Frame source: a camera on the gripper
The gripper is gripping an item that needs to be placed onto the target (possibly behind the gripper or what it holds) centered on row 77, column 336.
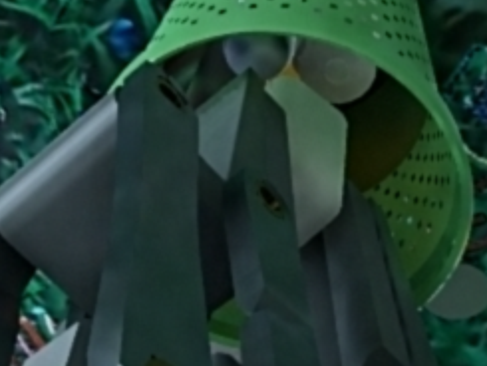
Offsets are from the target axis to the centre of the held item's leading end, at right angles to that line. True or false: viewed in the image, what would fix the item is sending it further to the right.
True
